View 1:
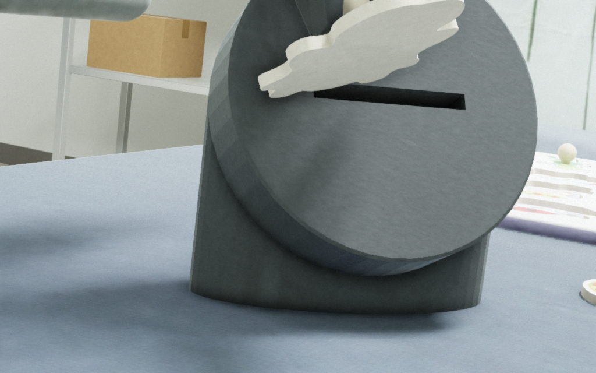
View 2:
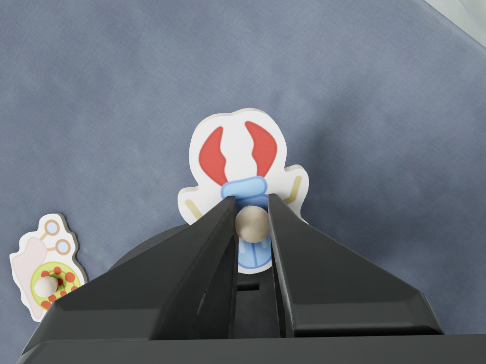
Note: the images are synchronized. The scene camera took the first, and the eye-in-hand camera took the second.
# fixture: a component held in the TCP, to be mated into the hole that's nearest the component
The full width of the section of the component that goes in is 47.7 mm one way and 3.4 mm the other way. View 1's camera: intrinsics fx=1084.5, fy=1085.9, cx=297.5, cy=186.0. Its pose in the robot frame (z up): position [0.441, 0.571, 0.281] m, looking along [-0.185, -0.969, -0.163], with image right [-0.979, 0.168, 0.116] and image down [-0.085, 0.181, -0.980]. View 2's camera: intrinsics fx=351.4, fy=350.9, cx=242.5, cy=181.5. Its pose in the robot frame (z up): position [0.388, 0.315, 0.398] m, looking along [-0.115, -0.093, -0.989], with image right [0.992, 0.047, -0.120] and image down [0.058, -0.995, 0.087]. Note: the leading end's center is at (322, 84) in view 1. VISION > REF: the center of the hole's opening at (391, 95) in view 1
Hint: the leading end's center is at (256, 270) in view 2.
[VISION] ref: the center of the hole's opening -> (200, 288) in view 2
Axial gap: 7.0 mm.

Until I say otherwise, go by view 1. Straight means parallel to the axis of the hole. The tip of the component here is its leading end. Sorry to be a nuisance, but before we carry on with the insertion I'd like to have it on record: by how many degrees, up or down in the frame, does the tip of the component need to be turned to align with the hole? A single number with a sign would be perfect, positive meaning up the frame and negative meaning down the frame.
-2°
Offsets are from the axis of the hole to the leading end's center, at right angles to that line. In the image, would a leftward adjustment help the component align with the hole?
No
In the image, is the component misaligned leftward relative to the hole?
Yes
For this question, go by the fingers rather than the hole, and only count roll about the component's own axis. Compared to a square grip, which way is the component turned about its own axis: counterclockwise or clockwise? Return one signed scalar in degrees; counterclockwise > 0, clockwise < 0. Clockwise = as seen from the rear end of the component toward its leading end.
13
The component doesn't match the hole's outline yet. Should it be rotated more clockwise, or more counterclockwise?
It should be rotated more clockwise.
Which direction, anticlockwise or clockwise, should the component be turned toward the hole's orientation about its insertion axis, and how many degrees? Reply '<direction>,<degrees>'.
clockwise,14
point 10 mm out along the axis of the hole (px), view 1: (405, 84)
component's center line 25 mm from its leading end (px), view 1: (356, 55)
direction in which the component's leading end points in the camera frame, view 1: [-0.33, 0.22, 0.92]
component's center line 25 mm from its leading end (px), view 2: (248, 219)
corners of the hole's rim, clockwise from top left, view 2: (146, 287), (259, 280), (259, 290), (142, 296)
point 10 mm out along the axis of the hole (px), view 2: (195, 271)
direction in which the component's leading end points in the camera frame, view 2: [0.14, 0.87, 0.46]
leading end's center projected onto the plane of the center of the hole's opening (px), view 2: (258, 283)
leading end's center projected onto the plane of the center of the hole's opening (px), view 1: (314, 92)
